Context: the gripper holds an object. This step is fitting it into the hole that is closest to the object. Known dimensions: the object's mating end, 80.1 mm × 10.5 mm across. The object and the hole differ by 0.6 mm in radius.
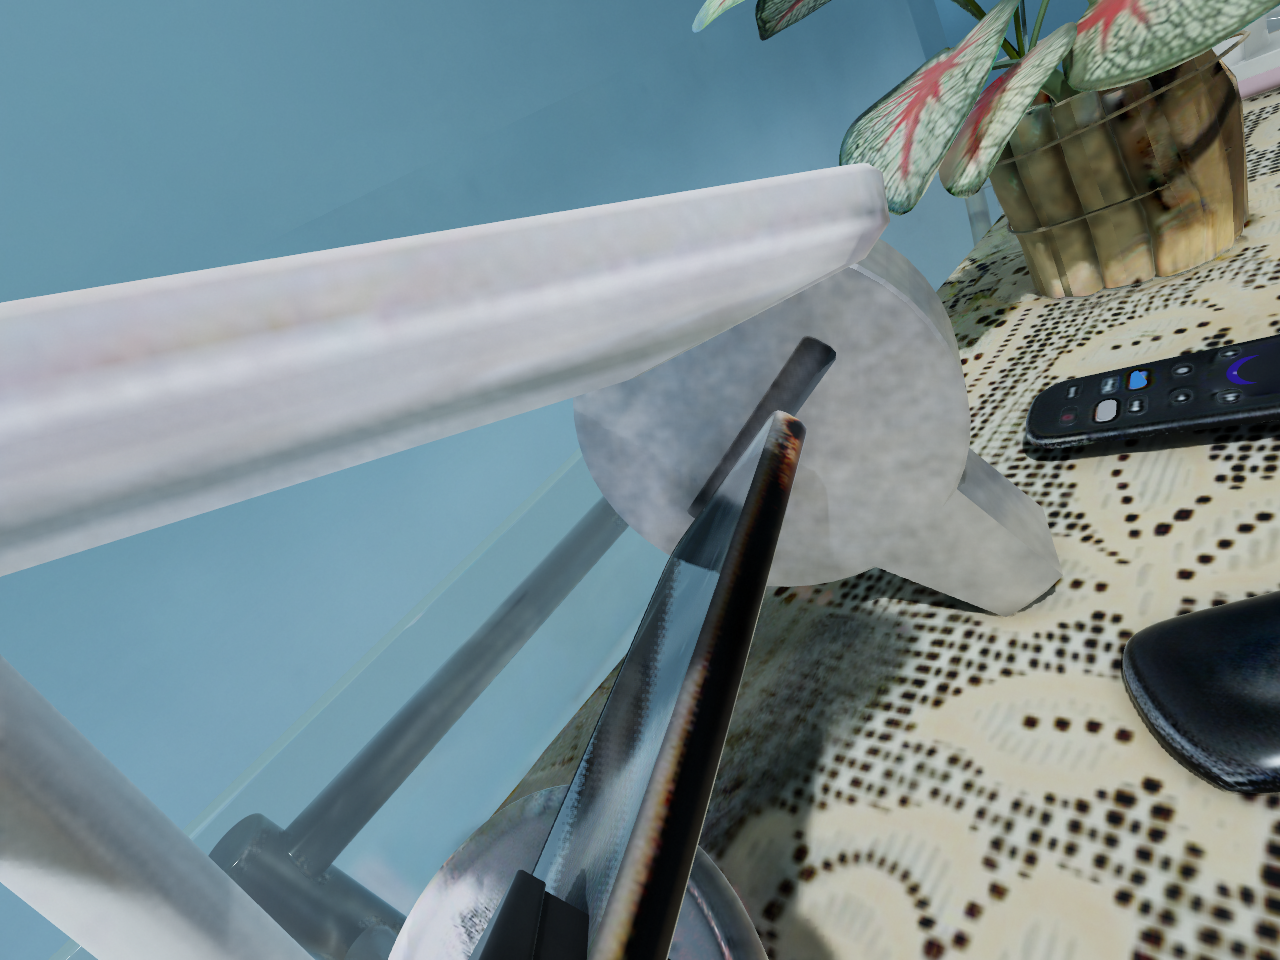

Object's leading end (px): (733, 490)
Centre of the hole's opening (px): (754, 442)
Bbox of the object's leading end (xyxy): [680, 412, 798, 553]
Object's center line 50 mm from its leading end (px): (690, 606)
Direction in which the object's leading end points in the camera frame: [0.33, -0.61, 0.72]
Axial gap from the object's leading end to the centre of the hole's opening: 13.9 mm
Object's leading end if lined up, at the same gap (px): (746, 465)
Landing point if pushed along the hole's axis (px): (740, 467)
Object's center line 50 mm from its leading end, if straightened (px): (697, 599)
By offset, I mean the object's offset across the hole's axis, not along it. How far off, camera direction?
11.1 mm too far from the camera.
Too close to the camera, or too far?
Too far.
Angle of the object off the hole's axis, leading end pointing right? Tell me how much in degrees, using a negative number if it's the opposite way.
+1.6
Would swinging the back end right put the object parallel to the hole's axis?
Yes
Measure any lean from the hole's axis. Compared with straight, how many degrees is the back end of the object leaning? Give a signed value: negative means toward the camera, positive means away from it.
+4.3°
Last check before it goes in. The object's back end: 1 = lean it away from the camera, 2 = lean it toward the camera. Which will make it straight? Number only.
2
